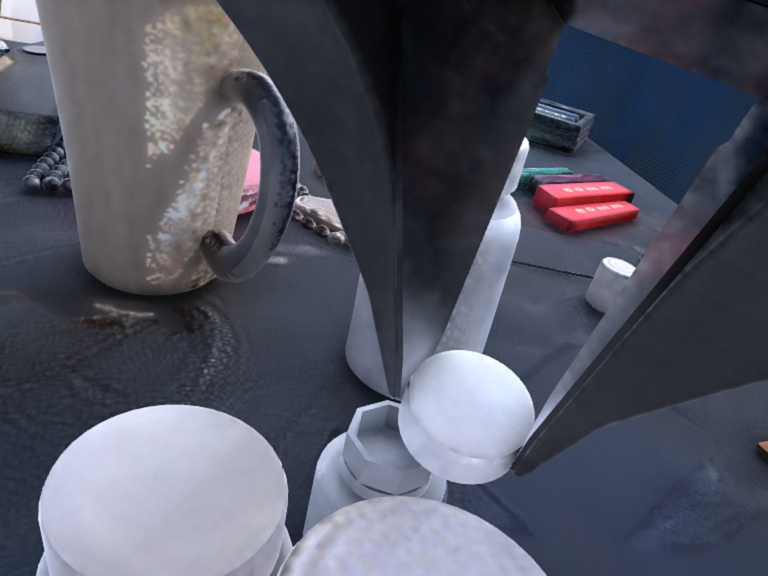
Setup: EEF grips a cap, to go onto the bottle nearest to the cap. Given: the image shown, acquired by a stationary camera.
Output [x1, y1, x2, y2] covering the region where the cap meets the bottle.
[310, 246, 640, 576]
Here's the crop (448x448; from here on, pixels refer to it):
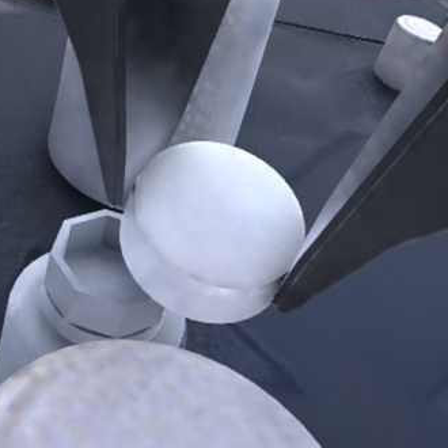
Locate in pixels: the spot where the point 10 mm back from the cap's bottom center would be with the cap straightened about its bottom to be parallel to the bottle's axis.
[217, 200]
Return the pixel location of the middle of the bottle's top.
[115, 254]
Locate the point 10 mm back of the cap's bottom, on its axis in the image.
[218, 212]
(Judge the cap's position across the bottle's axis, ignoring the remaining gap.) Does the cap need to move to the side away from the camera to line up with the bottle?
Yes
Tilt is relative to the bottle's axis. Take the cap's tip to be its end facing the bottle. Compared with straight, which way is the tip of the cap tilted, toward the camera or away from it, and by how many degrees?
Away from the camera, 13°
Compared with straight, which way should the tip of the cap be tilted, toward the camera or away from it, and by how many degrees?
Toward the camera, 13°
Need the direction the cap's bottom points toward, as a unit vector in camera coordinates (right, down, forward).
[-0.17, 0.70, 0.69]
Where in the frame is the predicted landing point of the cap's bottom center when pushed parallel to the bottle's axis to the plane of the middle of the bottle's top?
[188, 284]
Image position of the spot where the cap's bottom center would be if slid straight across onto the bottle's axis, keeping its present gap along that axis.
[125, 218]
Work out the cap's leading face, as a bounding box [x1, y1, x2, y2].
[118, 178, 283, 328]
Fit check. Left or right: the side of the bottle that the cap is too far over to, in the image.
Right
